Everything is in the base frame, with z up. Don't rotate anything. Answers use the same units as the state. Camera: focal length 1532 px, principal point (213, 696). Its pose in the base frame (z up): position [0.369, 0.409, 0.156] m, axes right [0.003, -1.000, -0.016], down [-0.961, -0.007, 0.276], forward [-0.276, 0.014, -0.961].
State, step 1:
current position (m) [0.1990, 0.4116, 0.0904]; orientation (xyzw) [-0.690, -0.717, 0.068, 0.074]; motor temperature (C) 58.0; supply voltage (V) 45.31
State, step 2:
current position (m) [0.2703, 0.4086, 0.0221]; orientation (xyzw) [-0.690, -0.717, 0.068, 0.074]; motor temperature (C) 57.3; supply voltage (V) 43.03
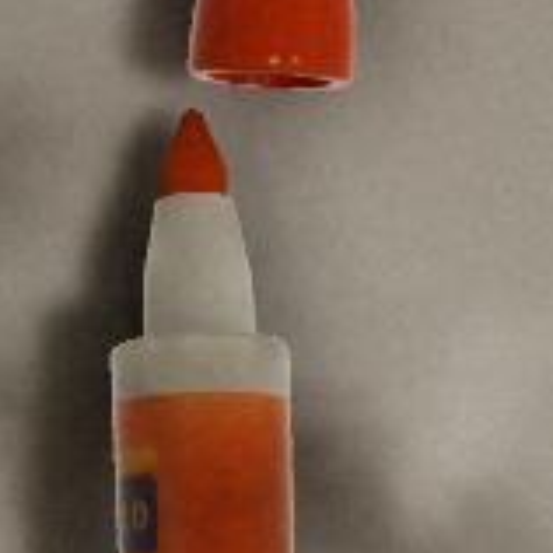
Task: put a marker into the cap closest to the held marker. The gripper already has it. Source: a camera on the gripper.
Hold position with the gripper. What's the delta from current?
[0.0000, 0.0000, 0.0000]

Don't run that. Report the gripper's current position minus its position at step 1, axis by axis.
[0.0713, -0.0030, -0.0683]

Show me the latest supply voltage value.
43.03 V
